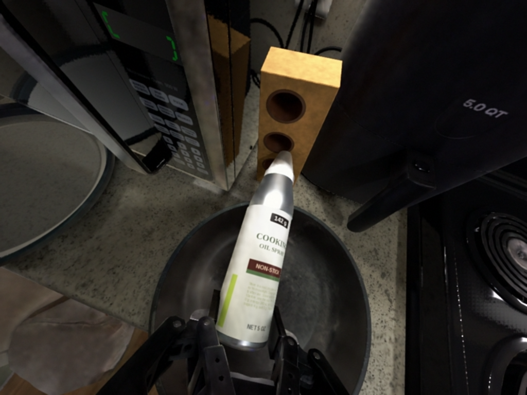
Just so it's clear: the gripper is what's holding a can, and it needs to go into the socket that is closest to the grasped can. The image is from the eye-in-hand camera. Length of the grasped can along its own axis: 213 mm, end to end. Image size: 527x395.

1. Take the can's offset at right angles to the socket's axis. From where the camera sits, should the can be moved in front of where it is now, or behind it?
in front
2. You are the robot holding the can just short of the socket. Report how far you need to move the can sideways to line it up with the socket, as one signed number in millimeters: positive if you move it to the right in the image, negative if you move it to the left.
-13 mm
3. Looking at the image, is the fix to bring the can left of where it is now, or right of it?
The fix is to bring it left.
